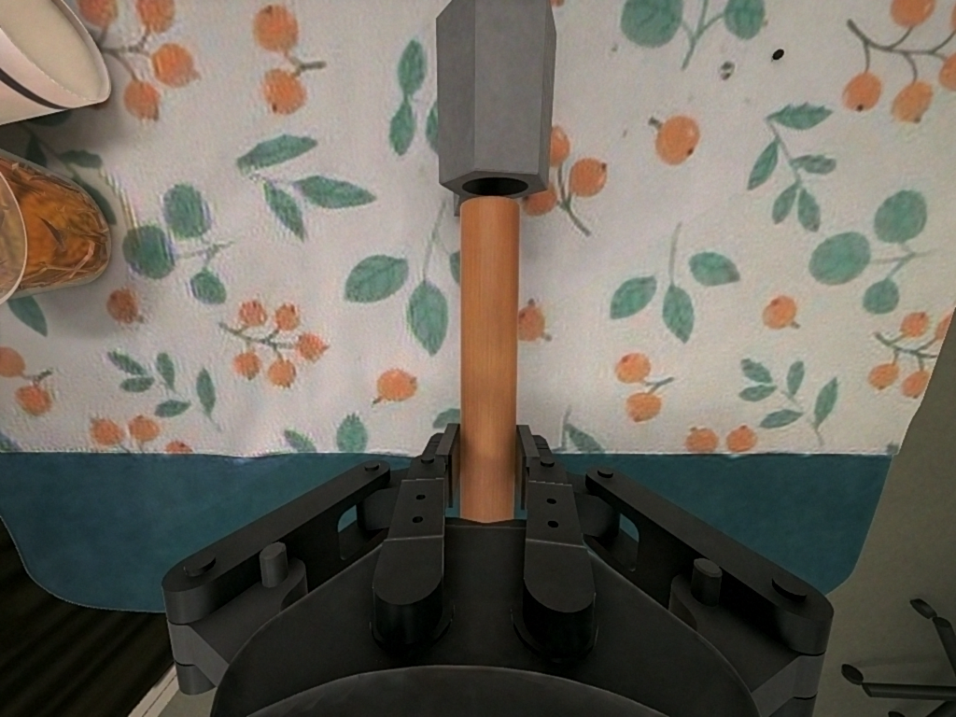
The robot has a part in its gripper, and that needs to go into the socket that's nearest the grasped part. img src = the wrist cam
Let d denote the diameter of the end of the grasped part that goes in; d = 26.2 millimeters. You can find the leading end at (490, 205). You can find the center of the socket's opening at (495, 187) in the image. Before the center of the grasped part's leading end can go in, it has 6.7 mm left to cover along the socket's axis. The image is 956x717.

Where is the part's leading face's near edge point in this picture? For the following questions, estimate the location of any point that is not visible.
(490, 195)

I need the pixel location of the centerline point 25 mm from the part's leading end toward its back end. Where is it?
(489, 266)

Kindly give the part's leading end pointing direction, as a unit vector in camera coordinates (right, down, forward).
[0.01, -0.99, -0.16]

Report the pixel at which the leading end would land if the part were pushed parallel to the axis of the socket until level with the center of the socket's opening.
(490, 188)

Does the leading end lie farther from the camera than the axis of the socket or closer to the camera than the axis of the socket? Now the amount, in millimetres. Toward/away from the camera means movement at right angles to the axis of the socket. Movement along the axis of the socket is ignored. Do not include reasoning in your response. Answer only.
1.0 mm farther

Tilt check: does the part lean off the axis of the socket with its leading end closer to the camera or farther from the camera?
Farther

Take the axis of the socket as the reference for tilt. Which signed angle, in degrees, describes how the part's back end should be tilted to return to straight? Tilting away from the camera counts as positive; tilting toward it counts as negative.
+4.5°

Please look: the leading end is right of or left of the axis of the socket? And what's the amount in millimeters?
1.8 mm left

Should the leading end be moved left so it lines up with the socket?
No
